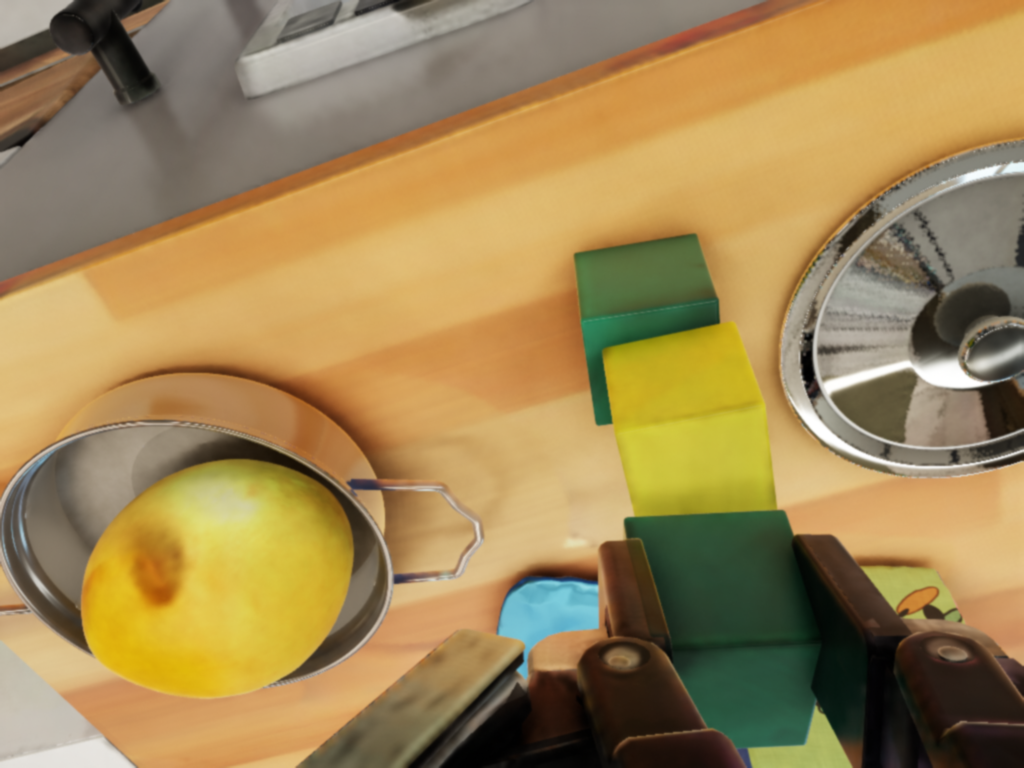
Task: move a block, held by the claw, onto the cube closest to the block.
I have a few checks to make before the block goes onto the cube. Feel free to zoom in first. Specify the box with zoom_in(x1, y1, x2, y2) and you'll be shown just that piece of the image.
zoom_in(430, 278, 920, 768)
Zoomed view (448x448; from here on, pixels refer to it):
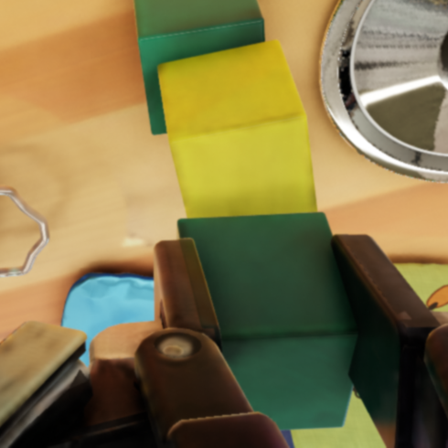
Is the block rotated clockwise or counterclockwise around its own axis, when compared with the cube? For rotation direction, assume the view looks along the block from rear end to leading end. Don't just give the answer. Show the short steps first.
Across its leading end, its midline runs from (175, 267) to (316, 260)
Matched to the cube, that would run from (175, 275) to (316, 251)
So it's rolled about 10° clockwise
Answer: clockwise
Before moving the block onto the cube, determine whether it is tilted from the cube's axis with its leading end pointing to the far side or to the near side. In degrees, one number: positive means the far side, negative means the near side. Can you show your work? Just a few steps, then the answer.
Leading end at (245, 263)
20 mm back along its center line: (264, 344)
If it were straight, that would be at (263, 344)
The difference has a component of 0.5 px to the far side
At about 3.33 px/mm, that's 0.5 / 3.33 = 0.2 mm
Its rear end leans asin(0.2 / 20) = 1° that way, so its leading end points to the near side
Answer: -1
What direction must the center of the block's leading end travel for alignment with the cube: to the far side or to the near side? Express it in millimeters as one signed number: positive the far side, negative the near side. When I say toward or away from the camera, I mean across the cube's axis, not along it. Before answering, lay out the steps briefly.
Leading end at (245, 263), cube at (247, 183)
Gap along the axis ≈ 16.2 mm
Pushed straight on, it lands at (233, 208)
Its miss has a component of 22.4 px to the far side
Scale that way ≈ 3.32 px/mm
Offset = 22.4 / 3.32 = 6.7 mm
Answer: -6.7
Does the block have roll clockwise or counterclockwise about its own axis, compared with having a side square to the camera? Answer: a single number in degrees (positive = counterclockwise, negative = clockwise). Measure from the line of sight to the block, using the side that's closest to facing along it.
-13
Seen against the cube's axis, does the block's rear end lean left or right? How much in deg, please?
right, 1°
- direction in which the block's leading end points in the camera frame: [-0.02, -0.60, 0.80]
